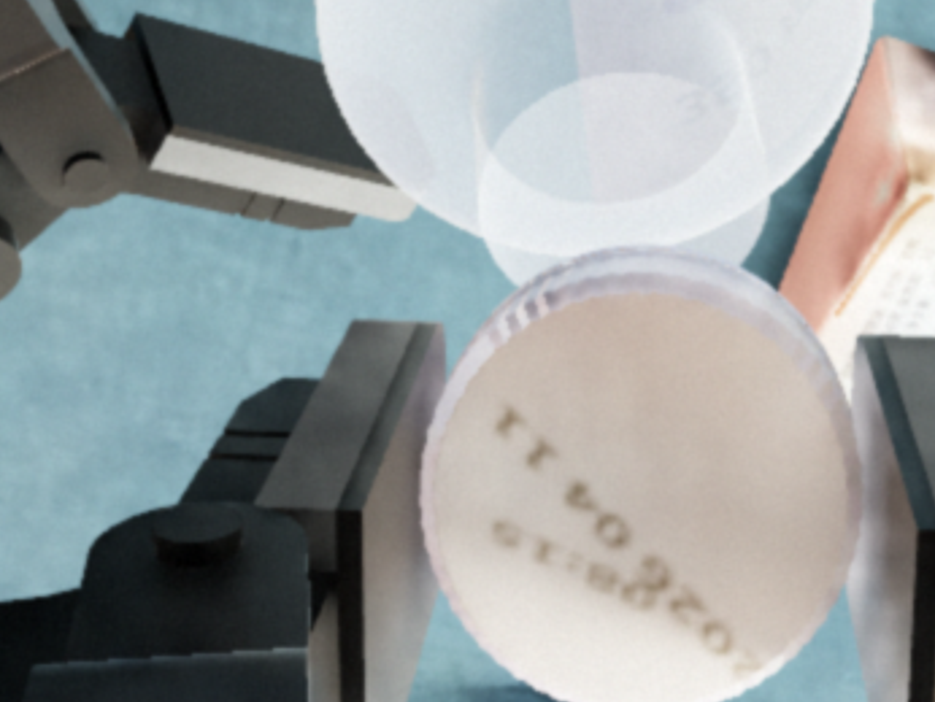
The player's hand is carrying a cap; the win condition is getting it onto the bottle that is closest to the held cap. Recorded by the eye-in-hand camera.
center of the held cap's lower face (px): (645, 449)
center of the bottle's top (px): (624, 200)
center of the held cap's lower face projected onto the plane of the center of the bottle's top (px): (623, 313)
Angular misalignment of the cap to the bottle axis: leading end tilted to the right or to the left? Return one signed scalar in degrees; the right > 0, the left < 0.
2
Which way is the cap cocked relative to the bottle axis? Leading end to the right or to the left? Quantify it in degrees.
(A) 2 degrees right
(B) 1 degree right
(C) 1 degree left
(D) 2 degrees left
A
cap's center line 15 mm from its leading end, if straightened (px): (667, 582)
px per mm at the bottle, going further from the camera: 9.8
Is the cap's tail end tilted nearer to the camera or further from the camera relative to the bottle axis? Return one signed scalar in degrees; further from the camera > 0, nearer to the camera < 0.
-31
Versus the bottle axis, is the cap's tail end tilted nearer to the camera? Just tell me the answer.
yes
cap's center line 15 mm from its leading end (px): (643, 485)
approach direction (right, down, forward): [-0.09, -0.49, 0.87]
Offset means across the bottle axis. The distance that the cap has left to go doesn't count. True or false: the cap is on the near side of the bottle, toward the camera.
False
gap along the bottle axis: 19 mm
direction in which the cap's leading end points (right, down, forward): [0.03, 0.01, 1.00]
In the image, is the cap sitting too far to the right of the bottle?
No
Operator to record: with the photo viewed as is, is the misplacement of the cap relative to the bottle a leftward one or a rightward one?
Leftward
